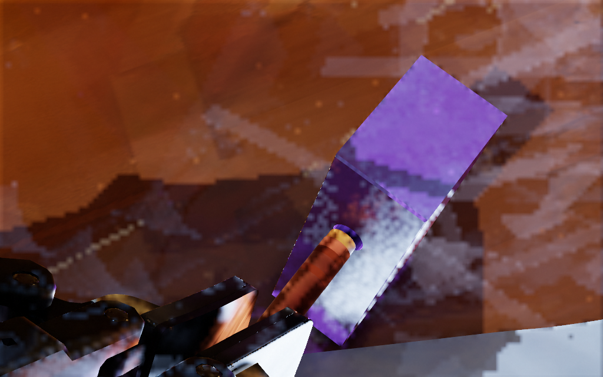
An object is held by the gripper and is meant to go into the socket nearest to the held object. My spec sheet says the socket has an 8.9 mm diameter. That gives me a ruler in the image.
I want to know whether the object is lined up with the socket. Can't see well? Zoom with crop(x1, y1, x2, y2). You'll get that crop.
crop(240, 140, 410, 310)
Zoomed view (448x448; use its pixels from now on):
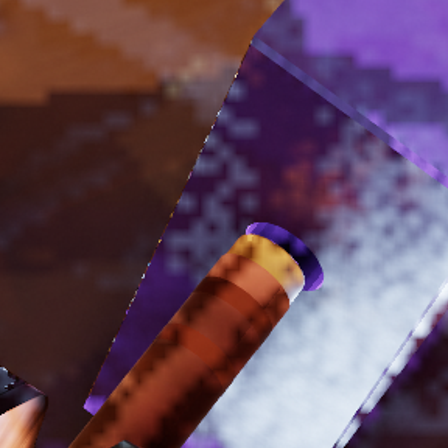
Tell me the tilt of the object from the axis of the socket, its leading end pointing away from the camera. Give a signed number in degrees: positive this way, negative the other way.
-4
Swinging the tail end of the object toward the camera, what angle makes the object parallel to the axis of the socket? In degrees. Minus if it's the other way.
4
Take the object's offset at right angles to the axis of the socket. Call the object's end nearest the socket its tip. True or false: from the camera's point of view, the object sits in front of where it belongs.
True
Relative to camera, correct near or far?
Far
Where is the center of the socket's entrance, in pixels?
[284, 256]
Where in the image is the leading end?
[272, 260]
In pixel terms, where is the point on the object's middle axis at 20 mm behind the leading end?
[149, 417]
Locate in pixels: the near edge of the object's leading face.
[283, 247]
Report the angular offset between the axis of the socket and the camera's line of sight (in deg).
61°
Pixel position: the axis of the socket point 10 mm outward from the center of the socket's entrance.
[225, 330]
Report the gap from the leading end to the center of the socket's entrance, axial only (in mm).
2 mm
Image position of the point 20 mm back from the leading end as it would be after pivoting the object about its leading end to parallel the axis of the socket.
[150, 411]
